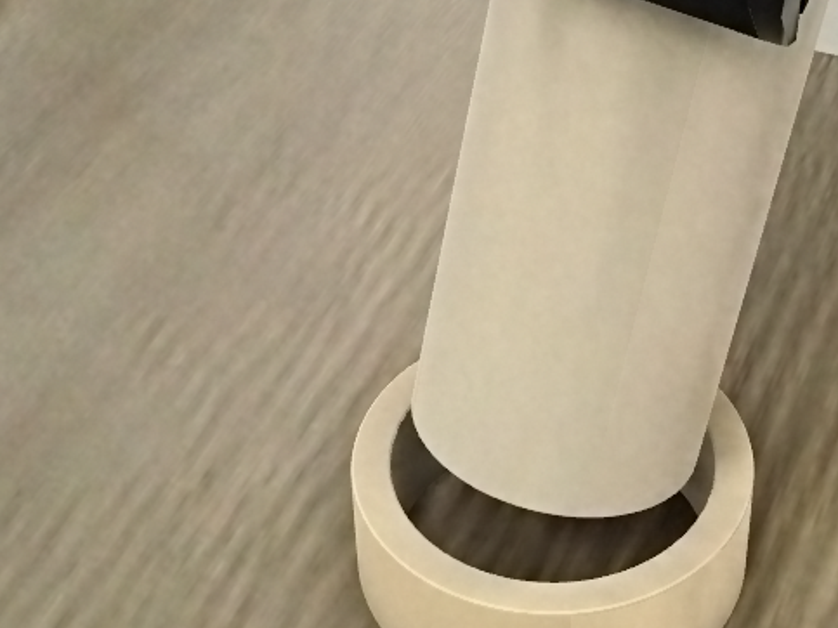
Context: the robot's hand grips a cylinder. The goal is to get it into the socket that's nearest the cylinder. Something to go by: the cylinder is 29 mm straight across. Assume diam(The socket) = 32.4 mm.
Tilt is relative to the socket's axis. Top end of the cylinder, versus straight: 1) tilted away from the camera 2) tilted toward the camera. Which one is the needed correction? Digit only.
2

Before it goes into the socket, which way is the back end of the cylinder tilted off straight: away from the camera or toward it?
The back end is tilted 10° away from the camera.

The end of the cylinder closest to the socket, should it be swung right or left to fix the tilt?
It should be swung right.

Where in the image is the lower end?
[555, 426]

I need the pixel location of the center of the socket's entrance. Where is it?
[553, 457]

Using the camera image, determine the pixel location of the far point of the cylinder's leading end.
[551, 346]

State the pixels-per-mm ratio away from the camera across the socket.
7.1

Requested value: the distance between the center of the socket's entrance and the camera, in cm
21.5 cm

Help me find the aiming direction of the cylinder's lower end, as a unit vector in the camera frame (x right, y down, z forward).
[-0.22, 0.82, 0.53]

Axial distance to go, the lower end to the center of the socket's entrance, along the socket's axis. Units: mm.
4.3 mm

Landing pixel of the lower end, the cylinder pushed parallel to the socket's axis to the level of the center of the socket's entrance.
[554, 456]

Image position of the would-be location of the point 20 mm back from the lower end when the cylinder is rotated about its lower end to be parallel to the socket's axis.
[556, 276]
